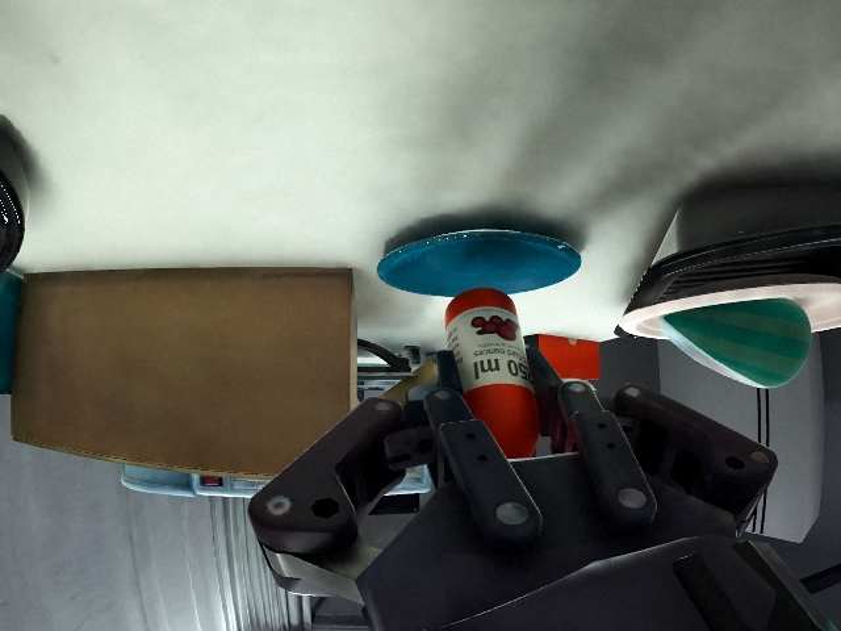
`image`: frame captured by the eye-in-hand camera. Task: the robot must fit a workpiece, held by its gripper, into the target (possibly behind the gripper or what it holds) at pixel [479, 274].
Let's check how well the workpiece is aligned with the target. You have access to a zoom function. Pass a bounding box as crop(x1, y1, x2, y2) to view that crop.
crop(330, 240, 670, 580)
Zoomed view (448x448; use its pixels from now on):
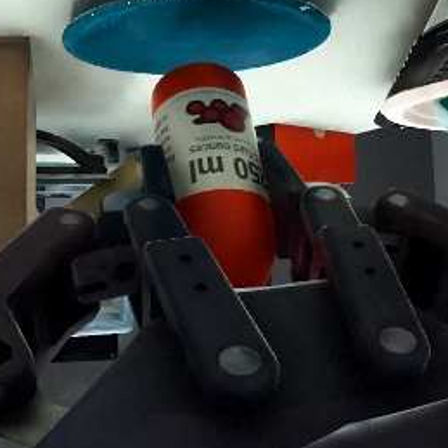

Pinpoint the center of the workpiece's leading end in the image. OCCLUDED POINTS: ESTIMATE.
[197, 91]

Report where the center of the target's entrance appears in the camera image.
[197, 44]

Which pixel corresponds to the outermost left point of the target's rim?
[79, 51]

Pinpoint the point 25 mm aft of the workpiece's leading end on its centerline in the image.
[205, 146]

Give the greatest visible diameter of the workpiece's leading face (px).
88 px

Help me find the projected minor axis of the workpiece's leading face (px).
61 px

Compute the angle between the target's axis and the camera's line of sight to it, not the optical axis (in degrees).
73.4°

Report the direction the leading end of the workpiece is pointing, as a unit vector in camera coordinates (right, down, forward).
[-0.01, -0.73, 0.69]

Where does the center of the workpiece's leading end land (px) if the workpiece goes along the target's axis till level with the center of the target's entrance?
[194, 44]

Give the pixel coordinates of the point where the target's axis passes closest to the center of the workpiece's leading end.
[199, 91]

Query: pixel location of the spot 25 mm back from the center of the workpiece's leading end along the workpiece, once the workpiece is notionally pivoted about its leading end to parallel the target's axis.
[199, 161]

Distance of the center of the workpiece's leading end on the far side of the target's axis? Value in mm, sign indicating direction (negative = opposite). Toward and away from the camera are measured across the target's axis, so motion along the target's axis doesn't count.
-0.3

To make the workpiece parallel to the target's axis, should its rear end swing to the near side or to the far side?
far side

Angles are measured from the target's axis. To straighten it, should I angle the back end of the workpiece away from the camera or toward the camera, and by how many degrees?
Away from the camera, 31.9 degrees

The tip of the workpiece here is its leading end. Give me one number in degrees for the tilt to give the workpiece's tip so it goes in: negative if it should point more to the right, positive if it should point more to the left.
-4.6°

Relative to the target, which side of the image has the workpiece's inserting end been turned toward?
Left

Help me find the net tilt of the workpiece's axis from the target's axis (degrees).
32.2°
